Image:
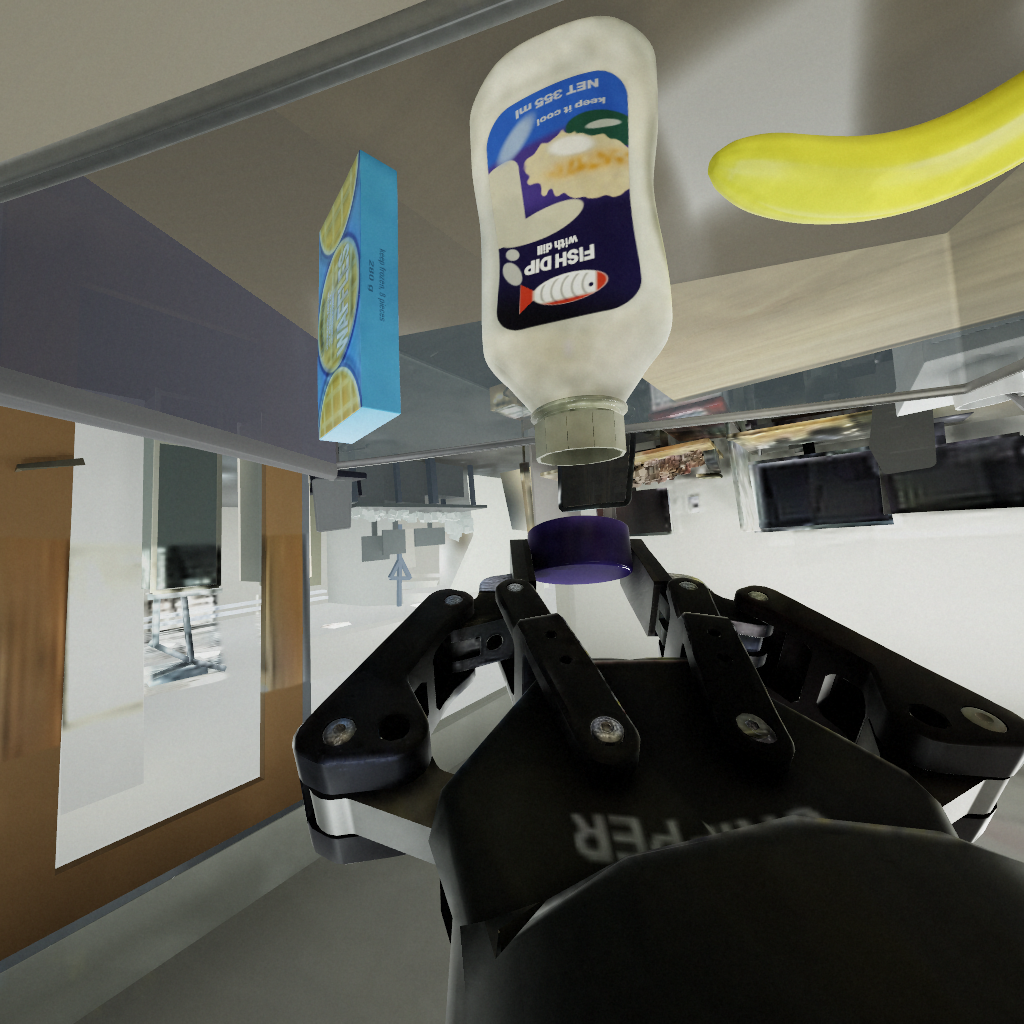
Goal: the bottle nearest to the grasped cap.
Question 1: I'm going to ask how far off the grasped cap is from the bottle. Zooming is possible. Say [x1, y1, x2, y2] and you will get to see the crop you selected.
[480, 390, 690, 600]
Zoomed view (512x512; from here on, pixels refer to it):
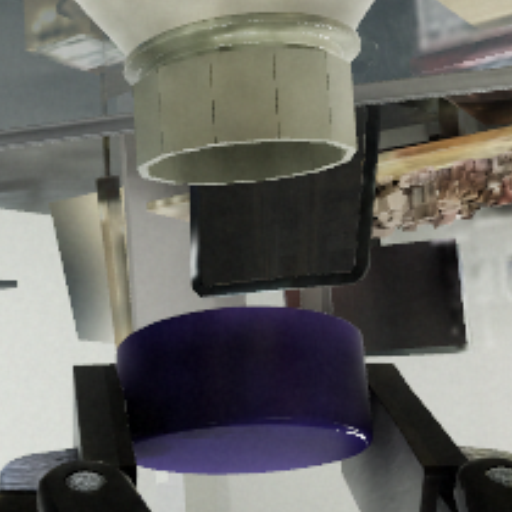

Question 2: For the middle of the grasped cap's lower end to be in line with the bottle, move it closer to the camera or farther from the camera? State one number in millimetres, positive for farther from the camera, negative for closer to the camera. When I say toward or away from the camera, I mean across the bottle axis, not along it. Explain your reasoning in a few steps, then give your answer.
Leading end at [234, 346], bottle at [245, 164]
Gap along the axis ≈ 30.4 mm
Pushed straight on, it lands at [222, 165]
Its miss has a component of 0.8 px closer to the camera
Scale that way ≈ 1.17 px/mm
Offset = 0.8 / 1.17 = 0.7 mm
Answer: 0.7

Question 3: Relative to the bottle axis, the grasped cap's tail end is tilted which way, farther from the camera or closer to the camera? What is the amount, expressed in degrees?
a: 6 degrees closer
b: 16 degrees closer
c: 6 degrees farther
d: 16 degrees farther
b

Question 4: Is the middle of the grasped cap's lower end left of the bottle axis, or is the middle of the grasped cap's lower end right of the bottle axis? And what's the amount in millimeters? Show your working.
Leading end at [234, 346], bottle at [245, 164]
Gap along the axis ≈ 30.4 mm
Pushed straight on, it lands at [222, 165]
Its miss has a component of 22.5 px left
Scale that way ≈ 6.05 px/mm
Offset = 22.5 / 6.05 = 3.7 mm
Answer: 3.7 mm left
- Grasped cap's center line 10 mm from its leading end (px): [239, 405]
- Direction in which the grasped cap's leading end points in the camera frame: [-0.02, -0.94, 0.34]
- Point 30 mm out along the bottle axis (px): [257, 343]
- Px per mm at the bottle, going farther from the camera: 1.2
